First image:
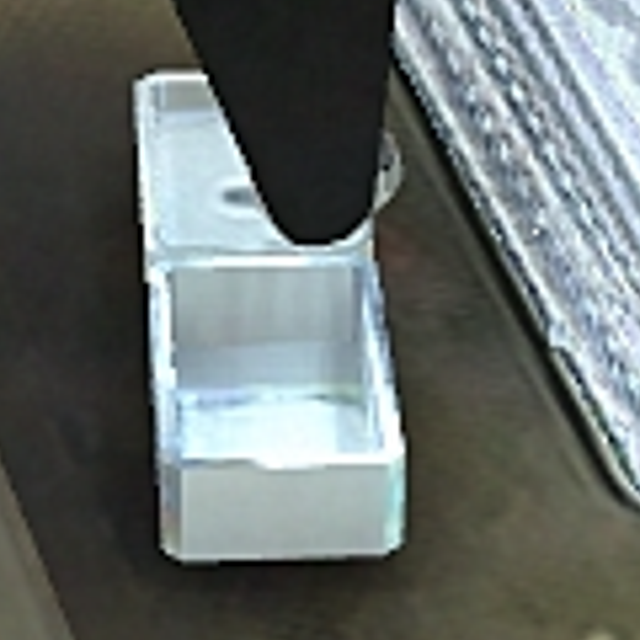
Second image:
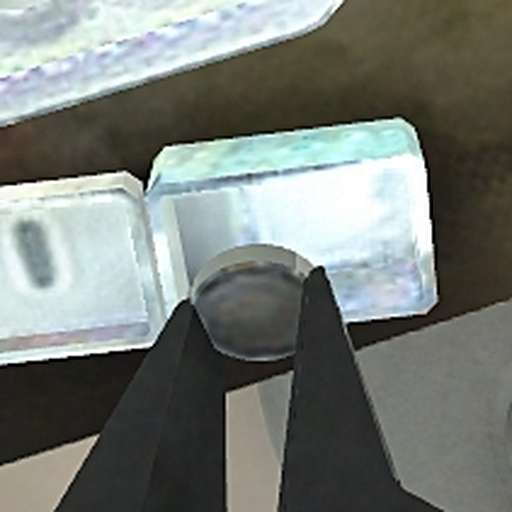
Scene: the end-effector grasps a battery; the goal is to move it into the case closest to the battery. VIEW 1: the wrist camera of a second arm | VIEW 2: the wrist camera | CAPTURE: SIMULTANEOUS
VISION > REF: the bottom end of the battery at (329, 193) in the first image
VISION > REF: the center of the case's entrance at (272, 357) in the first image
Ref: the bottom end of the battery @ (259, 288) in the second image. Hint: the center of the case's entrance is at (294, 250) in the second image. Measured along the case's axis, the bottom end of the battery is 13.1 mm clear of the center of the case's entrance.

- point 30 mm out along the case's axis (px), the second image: (299, 464)
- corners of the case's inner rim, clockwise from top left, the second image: (157, 195), (411, 165), (425, 302), (183, 331)
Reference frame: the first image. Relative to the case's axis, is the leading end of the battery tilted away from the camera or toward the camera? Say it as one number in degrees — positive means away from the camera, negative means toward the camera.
-1
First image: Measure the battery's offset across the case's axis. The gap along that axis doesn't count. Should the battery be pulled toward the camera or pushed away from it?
pulled
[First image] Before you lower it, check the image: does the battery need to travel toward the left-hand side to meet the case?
Yes
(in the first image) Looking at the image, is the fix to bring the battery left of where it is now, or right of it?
The fix is to bring it left.
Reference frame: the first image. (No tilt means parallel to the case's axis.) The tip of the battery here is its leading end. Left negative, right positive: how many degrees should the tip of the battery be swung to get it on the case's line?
-11°
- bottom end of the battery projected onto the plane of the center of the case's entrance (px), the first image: (327, 335)
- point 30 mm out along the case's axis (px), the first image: (274, 22)
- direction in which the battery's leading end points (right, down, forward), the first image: [0.20, 0.88, 0.43]
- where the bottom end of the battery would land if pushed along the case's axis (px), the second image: (262, 214)
